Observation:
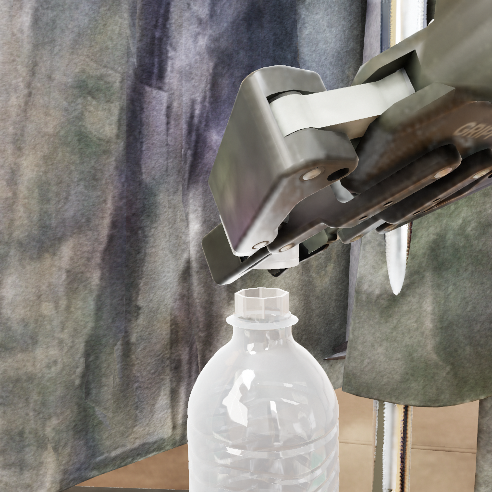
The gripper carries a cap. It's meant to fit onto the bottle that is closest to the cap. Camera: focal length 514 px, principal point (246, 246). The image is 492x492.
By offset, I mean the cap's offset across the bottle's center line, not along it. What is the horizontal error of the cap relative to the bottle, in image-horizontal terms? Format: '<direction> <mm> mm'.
right 1.3 mm
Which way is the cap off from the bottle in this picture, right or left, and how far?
Right, 1.3 mm
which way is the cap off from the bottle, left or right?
right
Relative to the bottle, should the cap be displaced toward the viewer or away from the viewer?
Away from the viewer
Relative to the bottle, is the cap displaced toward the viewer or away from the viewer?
Toward the viewer
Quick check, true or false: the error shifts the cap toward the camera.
True
